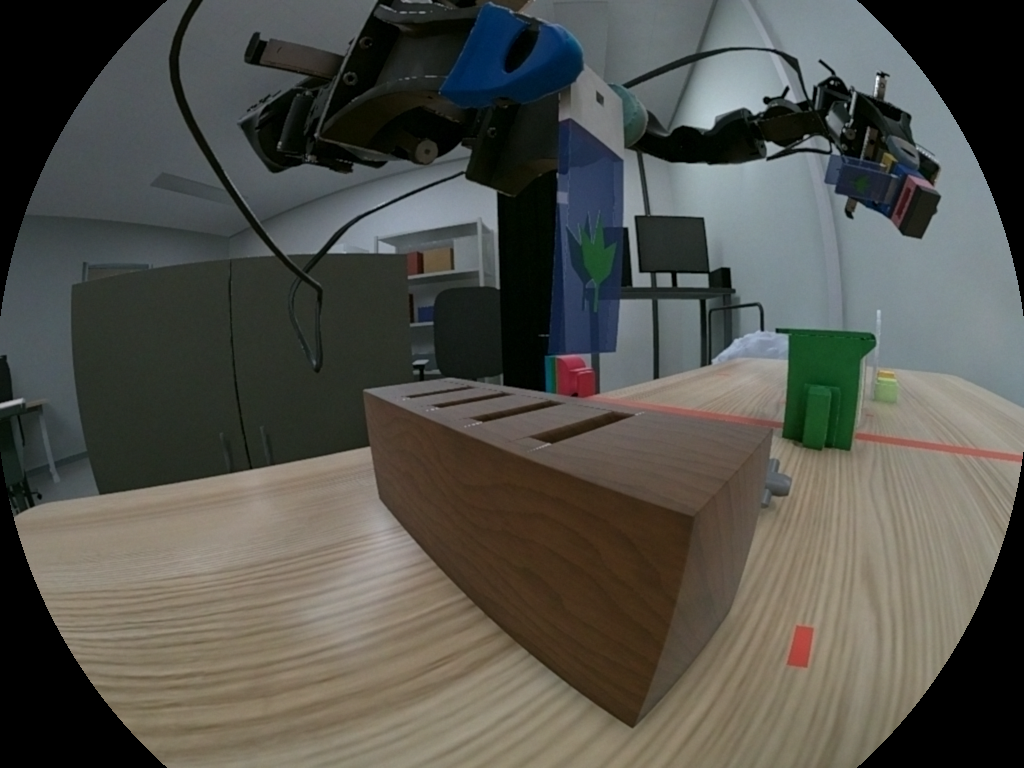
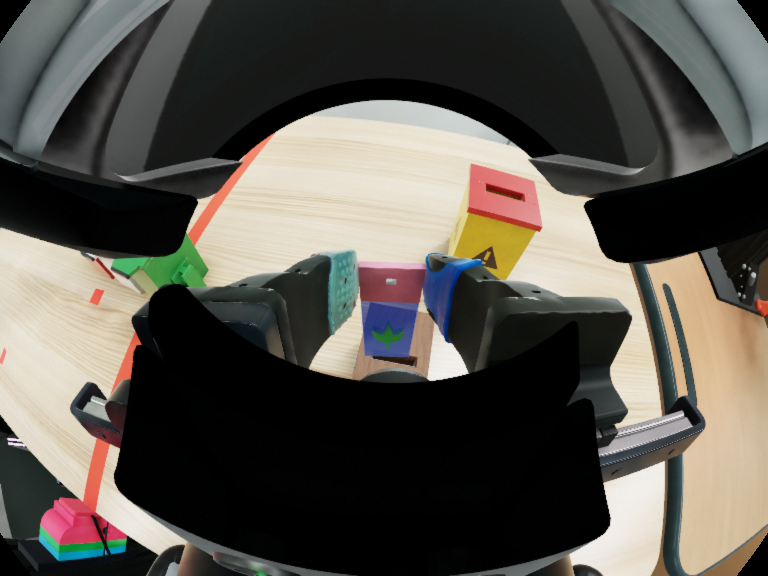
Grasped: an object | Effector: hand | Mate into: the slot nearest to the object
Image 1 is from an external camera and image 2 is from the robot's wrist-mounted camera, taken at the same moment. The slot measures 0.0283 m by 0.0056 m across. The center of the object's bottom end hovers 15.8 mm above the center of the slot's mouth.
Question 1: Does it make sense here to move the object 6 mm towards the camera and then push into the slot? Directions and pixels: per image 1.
No. Swing the object's top 6.4° left, pivoting on its leading end. Turn it 8.7° clockwise, as seen from its top. Then make that move, and guide it straight in.
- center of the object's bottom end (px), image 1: (586, 353)
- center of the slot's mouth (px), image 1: (587, 425)
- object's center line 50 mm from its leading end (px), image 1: (595, 155)
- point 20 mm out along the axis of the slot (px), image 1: (586, 335)
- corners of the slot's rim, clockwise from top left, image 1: (529, 436), (614, 411), (634, 414), (551, 443)
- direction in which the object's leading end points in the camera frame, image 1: [-0.06, 0.98, 0.19]
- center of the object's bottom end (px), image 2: (386, 354)
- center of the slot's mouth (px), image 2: (393, 358)
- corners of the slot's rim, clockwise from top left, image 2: (372, 349), (417, 357), (415, 366), (370, 358)
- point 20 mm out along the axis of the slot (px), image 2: (396, 346)
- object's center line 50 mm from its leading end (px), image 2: (389, 304)
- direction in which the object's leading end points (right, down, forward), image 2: [-0.02, 0.62, 0.78]
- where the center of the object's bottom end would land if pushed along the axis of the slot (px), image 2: (385, 362)
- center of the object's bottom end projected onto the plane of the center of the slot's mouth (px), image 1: (587, 417)
